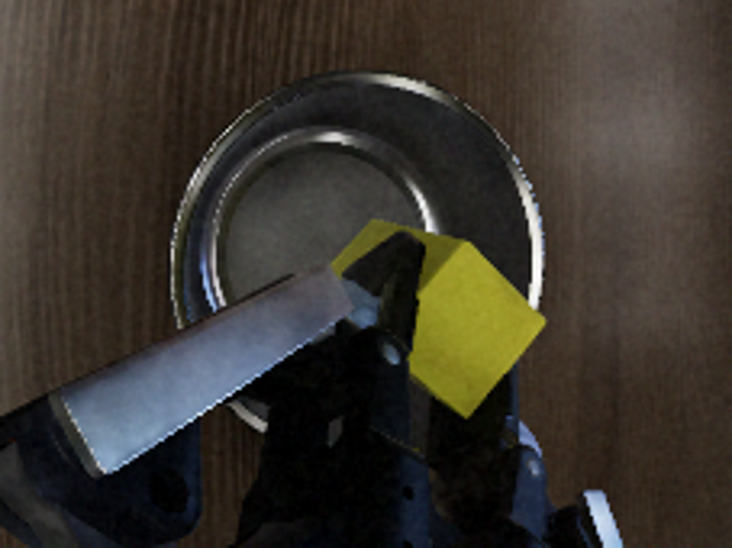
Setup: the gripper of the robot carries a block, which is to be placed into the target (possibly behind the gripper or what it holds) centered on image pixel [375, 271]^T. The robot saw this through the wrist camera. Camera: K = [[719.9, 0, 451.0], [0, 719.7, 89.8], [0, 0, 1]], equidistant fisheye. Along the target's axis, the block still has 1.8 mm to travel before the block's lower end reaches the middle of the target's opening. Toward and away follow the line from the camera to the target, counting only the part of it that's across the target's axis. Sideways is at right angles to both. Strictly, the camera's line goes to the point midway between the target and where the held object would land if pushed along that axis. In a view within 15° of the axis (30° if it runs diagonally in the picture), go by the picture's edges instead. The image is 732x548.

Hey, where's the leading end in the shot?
(374, 286)
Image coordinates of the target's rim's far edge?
(527, 328)
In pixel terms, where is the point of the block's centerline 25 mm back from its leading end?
(407, 302)
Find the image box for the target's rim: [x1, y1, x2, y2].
[179, 78, 538, 451]
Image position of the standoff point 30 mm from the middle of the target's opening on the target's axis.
(417, 286)
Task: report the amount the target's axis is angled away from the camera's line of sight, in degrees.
22.0°
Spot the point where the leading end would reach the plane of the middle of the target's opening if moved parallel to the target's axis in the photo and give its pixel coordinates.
(372, 286)
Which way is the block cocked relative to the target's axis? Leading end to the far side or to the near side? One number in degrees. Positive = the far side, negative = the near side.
+0.1
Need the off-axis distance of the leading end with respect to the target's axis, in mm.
4 mm
